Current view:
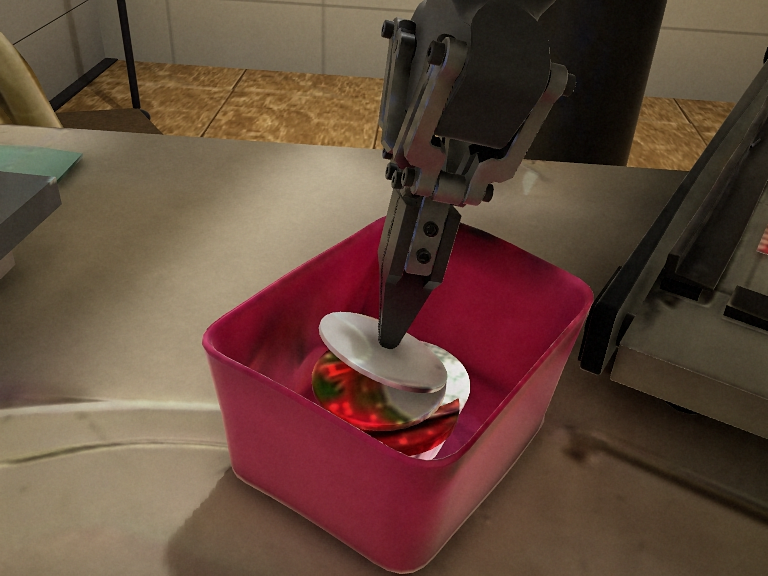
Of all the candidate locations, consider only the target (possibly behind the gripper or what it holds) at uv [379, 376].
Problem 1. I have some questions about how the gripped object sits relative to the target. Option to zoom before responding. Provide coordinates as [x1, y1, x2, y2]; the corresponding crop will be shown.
[230, 240, 490, 500]
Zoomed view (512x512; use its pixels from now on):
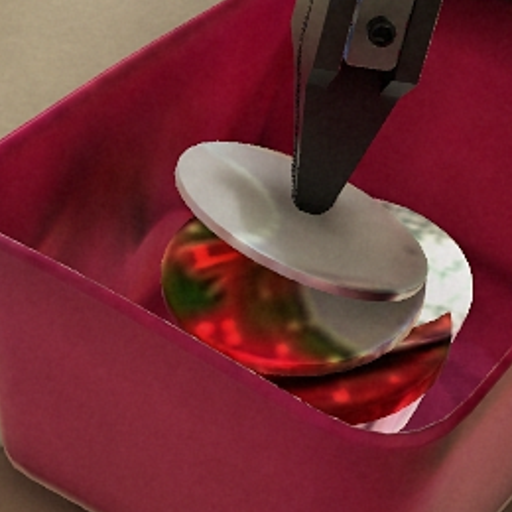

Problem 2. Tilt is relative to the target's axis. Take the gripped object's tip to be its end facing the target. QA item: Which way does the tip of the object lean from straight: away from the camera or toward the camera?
The tip leans 15° toward the camera.

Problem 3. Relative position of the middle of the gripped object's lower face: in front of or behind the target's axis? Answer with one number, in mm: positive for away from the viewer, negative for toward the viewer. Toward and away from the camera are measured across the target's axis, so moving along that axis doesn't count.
0

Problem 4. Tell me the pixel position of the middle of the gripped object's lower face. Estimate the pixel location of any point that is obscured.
[300, 222]

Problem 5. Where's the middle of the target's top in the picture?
[293, 268]

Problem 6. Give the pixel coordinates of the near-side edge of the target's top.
[288, 365]

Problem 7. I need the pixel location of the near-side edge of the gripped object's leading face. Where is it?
[310, 289]

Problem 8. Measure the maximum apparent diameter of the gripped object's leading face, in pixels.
273 px

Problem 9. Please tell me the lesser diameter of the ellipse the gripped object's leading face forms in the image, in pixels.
105 px

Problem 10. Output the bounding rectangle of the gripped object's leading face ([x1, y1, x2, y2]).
[174, 150, 423, 303]

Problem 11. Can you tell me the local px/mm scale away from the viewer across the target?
3.3

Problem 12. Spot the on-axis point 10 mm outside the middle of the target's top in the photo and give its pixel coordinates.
[296, 230]

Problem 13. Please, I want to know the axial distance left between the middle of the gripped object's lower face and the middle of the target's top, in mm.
12 mm

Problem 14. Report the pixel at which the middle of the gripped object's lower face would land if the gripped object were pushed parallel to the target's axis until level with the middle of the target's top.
[297, 270]

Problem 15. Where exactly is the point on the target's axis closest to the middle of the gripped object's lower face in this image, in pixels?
[296, 221]
